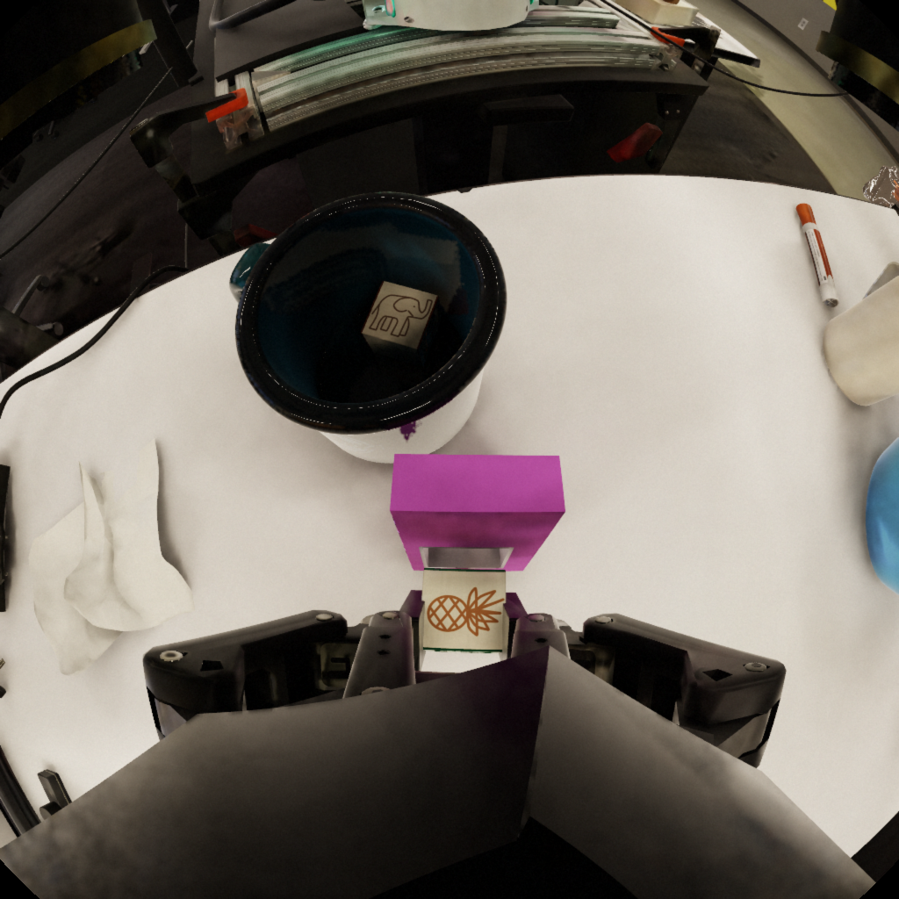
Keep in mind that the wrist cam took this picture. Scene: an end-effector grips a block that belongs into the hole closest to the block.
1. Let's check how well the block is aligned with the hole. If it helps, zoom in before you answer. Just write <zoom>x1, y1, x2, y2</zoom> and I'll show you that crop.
<zoom>390, 480, 570, 660</zoom>
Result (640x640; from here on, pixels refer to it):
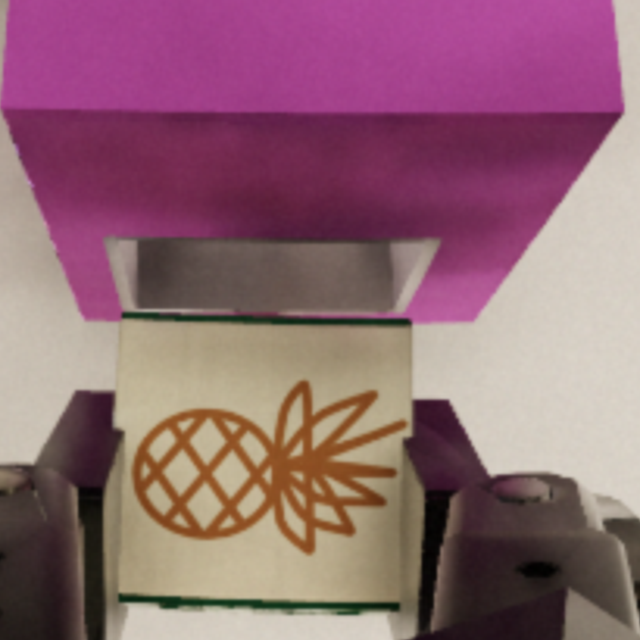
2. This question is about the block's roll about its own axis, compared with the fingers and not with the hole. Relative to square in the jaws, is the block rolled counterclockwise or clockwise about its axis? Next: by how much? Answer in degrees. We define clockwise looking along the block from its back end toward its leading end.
1 deg counterclockwise
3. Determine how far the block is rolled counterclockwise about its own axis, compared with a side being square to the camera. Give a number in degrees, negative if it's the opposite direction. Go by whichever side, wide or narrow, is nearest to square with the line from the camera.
1
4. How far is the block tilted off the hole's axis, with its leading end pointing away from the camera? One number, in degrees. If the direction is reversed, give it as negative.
0
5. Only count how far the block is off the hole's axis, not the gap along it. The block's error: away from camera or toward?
Toward the camera.
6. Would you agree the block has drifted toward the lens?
Yes
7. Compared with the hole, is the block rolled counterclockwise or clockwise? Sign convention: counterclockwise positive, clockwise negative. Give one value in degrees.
2
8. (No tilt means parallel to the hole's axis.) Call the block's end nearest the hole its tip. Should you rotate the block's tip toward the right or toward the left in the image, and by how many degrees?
Toward the left, 2°
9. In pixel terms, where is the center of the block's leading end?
(267, 344)
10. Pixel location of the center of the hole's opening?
(268, 279)
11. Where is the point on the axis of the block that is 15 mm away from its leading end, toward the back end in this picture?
(263, 478)
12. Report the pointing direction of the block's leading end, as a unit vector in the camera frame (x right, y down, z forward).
[0.04, -0.88, 0.48]
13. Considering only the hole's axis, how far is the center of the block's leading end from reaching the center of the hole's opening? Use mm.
10.4 mm
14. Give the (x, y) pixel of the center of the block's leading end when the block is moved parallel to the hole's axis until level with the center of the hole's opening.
(268, 253)
